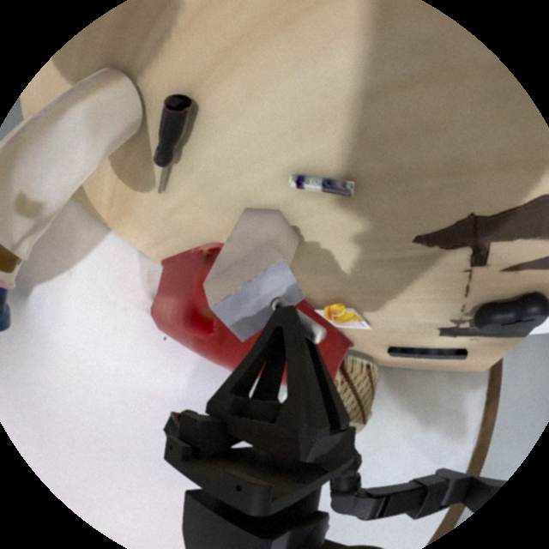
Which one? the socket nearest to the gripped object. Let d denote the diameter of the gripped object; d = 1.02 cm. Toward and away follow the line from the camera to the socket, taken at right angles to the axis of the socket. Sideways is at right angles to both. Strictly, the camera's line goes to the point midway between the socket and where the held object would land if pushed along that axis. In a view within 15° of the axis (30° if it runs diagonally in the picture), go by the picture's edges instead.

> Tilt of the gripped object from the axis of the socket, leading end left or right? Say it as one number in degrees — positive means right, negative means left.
-10

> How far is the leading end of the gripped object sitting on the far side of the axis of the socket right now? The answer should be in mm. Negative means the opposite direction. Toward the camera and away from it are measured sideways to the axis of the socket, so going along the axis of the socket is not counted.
-0.4
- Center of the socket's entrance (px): x=277, y=303
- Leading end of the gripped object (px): x=277, y=303
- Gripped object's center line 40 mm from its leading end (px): x=316, y=333
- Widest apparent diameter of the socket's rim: 16 px
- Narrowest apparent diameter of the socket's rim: 12 px
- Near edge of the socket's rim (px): x=273, y=298
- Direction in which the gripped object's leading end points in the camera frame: [-0.55, -0.34, 0.76]
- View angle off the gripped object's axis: 45 degrees
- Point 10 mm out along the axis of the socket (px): x=283, y=311
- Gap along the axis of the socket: 0.4 mm
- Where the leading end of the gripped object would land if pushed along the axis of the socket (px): x=277, y=303
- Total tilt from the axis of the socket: 10 degrees
